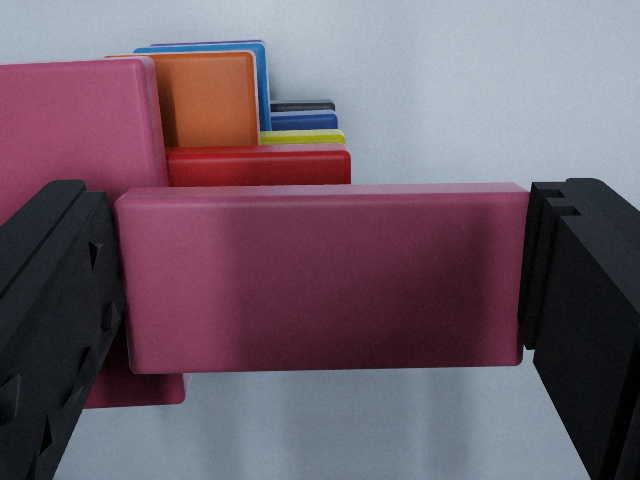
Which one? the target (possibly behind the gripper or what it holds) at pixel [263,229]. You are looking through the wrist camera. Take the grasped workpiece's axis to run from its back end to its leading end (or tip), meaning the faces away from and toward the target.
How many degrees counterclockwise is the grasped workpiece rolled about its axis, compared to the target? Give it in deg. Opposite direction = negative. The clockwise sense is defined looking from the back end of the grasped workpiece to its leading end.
0
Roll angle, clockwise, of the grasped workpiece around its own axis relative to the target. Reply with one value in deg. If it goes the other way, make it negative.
0
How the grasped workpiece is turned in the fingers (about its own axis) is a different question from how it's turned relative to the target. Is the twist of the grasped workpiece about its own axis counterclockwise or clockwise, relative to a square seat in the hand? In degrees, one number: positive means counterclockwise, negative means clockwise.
1
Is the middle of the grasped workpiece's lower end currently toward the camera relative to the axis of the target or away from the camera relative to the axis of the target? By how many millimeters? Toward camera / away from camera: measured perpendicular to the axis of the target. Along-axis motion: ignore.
1.0 mm away
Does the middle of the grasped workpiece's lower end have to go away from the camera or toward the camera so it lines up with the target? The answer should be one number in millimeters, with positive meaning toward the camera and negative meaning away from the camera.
1.0
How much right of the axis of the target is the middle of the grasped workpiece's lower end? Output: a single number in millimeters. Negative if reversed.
7.6
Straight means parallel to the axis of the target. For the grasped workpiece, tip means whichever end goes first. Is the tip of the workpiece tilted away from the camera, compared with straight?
Yes
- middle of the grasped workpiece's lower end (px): [324, 267]
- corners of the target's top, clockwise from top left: [165, 154], [353, 150], [353, 299], [179, 303]
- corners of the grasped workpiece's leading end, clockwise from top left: [127, 186], [518, 180], [506, 342], [143, 349]
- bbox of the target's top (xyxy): [165, 150, 353, 303]
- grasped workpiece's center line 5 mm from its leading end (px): [326, 282]
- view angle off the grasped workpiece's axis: 19°
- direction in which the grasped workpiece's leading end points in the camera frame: [-0.02, -0.28, 0.96]
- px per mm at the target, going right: 7.8
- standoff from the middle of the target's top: 10.2 mm
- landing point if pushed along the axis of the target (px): [322, 239]
